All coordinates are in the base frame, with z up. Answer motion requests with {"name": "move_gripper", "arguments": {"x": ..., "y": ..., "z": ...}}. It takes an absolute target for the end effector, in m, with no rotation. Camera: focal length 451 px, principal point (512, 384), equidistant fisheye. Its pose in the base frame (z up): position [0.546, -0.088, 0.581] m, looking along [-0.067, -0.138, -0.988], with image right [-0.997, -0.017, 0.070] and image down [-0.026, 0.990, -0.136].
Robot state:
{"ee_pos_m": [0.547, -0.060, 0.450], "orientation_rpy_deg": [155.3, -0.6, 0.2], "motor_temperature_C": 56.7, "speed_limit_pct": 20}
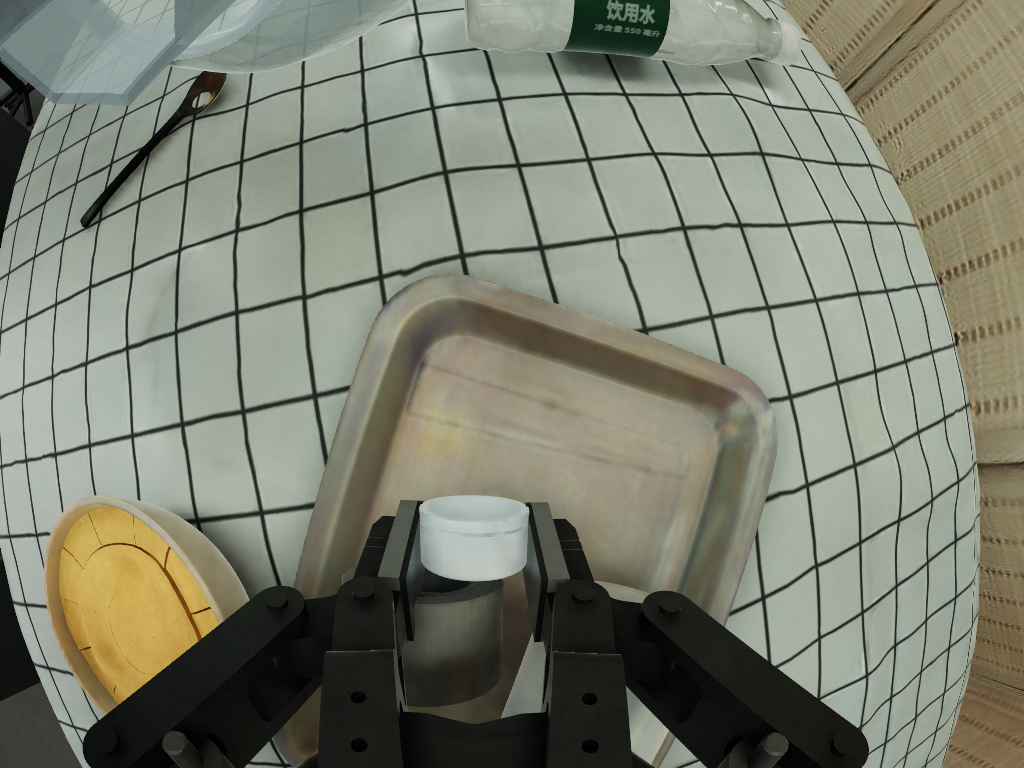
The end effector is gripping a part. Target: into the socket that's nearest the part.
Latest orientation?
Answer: [155.3, -0.6, 0.2]
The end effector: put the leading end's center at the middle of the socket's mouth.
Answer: {"name": "move_gripper", "arguments": {"x": 0.563, "y": -0.053, "z": 0.443}}
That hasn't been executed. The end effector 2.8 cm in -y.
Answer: {"name": "move_gripper", "arguments": {"x": 0.547, "y": -0.088, "z": 0.450}}
